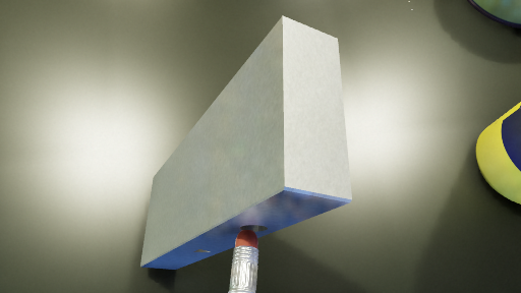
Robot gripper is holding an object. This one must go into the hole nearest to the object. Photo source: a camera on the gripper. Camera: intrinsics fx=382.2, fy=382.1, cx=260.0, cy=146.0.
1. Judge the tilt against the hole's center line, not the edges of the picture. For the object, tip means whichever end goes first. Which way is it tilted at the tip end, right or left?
right

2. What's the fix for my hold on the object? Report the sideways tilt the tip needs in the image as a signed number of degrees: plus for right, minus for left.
-3°

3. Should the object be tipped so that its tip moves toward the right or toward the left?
Its tip should move toward the left.

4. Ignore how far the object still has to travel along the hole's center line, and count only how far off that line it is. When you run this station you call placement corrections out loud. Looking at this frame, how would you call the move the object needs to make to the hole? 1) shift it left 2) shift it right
2

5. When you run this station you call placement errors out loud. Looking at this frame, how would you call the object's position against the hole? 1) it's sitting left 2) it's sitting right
1

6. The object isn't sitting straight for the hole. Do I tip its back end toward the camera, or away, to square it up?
Away
